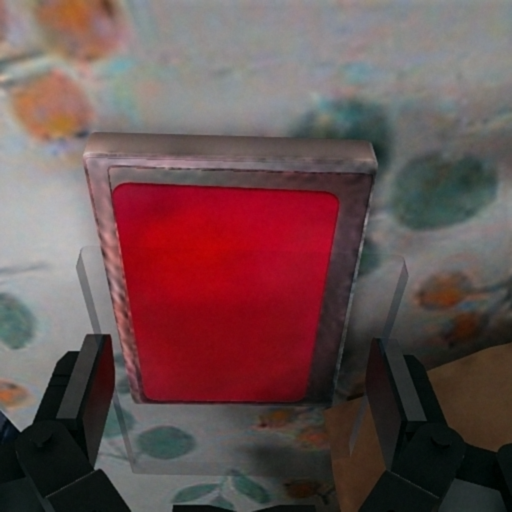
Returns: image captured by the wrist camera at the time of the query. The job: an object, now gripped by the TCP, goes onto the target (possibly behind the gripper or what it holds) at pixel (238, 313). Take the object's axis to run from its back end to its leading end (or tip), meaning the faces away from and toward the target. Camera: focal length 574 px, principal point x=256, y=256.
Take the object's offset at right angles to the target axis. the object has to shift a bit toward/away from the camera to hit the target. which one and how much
toward, 8.8 mm
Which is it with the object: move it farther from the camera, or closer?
Move it closer to the camera, 8.8 mm.
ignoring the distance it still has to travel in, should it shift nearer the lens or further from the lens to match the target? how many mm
nearer the lens, 8.8 mm
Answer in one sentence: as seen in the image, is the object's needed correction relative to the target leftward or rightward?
Its needed correction is leftward.
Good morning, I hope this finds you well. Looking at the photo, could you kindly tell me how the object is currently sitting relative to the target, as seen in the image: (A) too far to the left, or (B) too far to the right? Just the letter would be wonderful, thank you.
B
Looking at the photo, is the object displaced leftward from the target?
No
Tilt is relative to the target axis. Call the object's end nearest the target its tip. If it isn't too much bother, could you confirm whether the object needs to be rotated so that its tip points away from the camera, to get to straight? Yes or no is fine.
Yes
